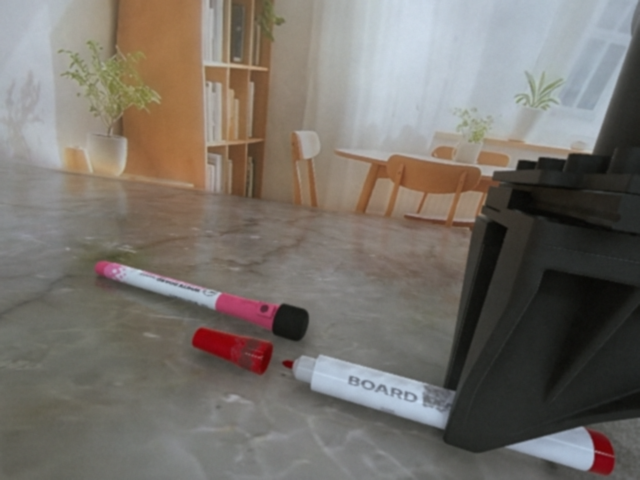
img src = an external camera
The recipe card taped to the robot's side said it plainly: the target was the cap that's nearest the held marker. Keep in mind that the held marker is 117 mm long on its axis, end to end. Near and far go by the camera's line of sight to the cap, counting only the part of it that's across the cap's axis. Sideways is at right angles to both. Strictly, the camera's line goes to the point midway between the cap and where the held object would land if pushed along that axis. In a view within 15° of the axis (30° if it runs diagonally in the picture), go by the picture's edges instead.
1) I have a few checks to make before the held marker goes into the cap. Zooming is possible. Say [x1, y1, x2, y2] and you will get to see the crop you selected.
[260, 290, 380, 410]
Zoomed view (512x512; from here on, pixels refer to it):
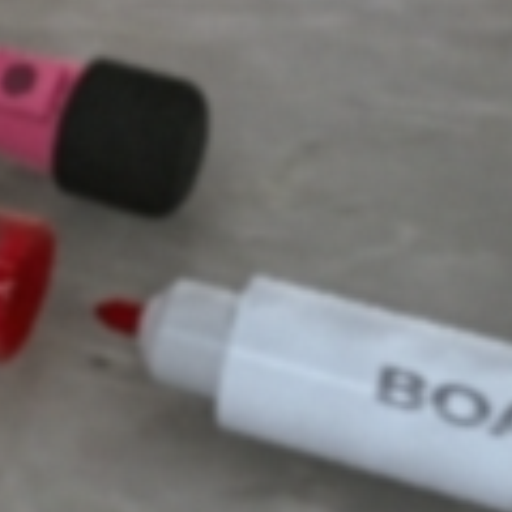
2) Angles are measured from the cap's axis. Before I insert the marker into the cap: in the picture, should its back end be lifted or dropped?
Dropped
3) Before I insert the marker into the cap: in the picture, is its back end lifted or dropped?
Lifted
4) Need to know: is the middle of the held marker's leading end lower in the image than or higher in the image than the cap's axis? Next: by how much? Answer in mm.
higher, 0.6 mm
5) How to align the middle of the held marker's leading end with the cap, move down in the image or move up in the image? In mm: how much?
down, 0.6 mm
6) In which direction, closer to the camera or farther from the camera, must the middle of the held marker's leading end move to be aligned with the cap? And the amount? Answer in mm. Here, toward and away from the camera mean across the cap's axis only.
closer, 0.4 mm
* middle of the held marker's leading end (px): (93, 308)
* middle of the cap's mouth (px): (27, 293)
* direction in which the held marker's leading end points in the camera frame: [-0.96, -0.18, 0.22]
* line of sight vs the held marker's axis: 75 deg
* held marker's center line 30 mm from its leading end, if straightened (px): (387, 401)
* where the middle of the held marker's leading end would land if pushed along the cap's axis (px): (30, 288)
